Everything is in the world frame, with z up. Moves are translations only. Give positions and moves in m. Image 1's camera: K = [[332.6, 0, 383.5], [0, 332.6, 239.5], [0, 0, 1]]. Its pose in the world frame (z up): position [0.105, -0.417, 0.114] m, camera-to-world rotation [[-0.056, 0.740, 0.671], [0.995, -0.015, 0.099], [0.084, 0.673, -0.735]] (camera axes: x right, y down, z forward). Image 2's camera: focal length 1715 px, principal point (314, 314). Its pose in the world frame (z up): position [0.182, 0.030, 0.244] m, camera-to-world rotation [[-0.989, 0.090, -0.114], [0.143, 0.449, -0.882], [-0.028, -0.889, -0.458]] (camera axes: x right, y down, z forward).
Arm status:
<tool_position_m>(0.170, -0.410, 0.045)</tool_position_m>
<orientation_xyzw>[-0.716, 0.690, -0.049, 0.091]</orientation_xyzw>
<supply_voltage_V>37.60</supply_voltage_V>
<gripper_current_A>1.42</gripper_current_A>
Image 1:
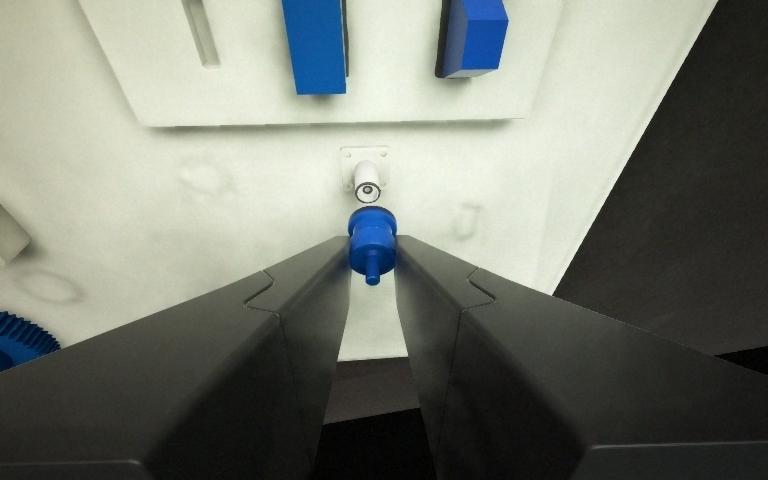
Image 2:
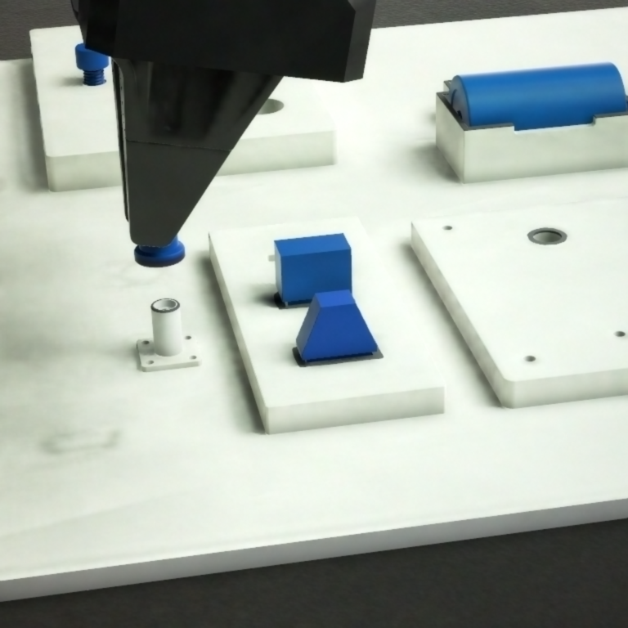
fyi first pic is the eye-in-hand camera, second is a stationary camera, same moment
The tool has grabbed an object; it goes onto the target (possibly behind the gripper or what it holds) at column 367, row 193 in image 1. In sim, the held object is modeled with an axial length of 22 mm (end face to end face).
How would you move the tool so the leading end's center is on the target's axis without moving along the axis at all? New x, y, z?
(0.170, -0.411, 0.045)
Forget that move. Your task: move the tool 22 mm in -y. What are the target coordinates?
(0.170, -0.432, 0.045)
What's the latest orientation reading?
[-0.716, 0.690, -0.049, 0.091]
